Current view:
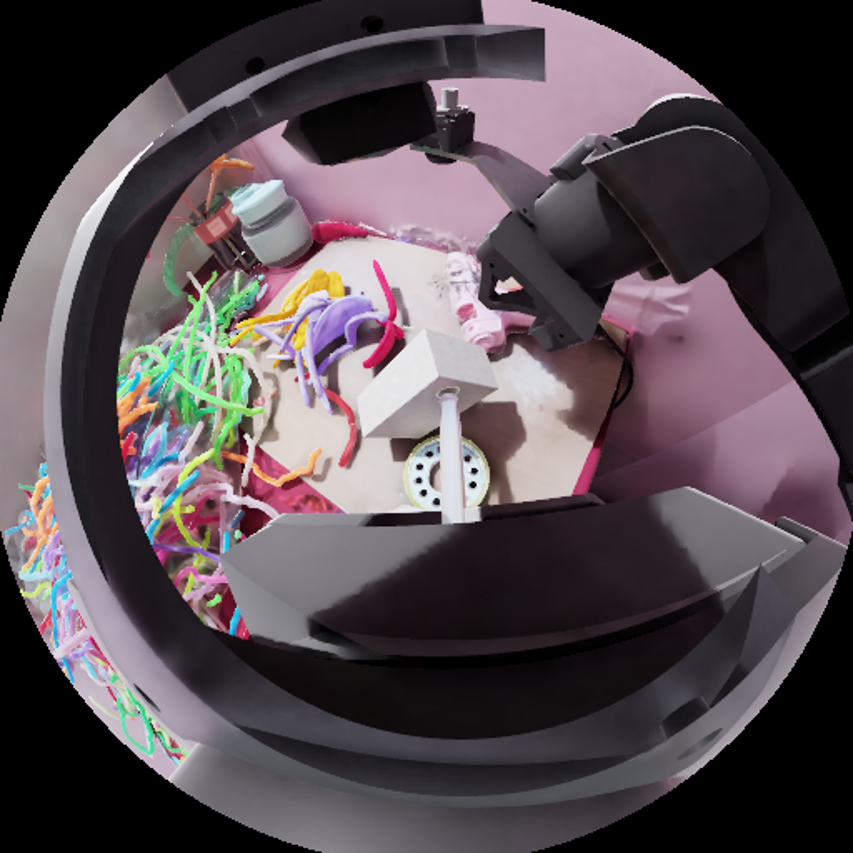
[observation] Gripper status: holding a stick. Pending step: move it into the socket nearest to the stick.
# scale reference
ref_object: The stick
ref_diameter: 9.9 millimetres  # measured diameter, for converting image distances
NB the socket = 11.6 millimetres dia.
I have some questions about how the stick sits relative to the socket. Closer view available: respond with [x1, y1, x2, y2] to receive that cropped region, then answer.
[360, 300, 530, 470]
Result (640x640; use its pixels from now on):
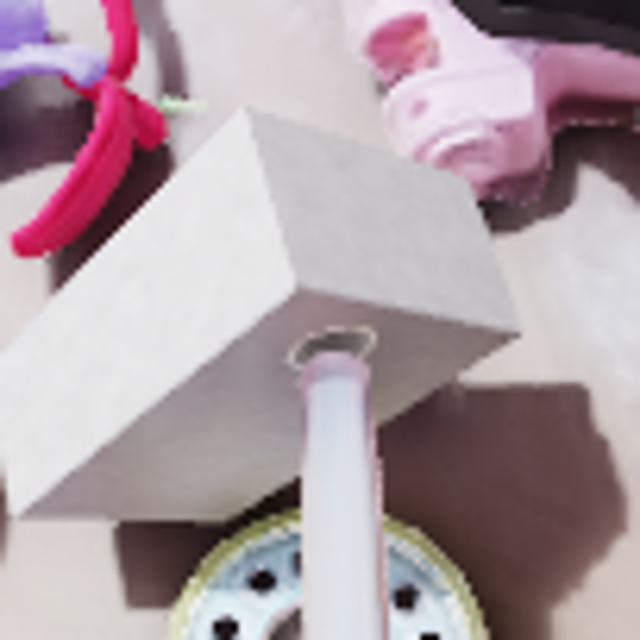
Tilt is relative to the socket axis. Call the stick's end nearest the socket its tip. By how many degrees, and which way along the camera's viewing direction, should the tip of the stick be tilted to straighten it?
28° toward the camera
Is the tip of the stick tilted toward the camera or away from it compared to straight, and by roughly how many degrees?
Away from the camera, 28°
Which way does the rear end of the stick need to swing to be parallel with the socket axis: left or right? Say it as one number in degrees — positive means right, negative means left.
+8
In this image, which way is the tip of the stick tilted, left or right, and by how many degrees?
Right, 8 degrees
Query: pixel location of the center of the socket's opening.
(332, 349)
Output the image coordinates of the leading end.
(335, 378)
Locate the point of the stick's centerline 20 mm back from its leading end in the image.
(340, 478)
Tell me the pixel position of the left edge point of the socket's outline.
(291, 361)
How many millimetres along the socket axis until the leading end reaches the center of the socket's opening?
2.7 mm
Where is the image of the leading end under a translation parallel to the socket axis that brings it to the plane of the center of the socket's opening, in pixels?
(330, 361)
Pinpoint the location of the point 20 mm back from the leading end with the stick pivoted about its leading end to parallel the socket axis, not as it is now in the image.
(371, 508)
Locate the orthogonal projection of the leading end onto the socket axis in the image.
(337, 366)
